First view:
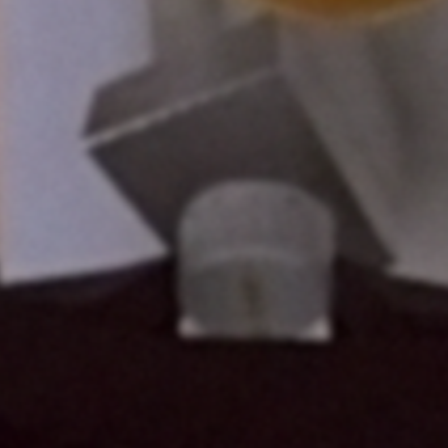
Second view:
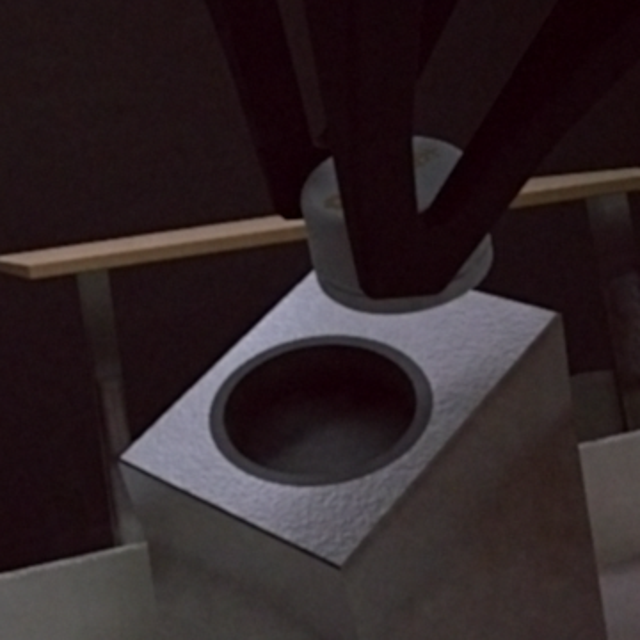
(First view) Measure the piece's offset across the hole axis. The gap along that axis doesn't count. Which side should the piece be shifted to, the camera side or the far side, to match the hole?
The far side, 22.9 mm.

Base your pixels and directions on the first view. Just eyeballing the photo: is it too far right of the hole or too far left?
It's too far left.
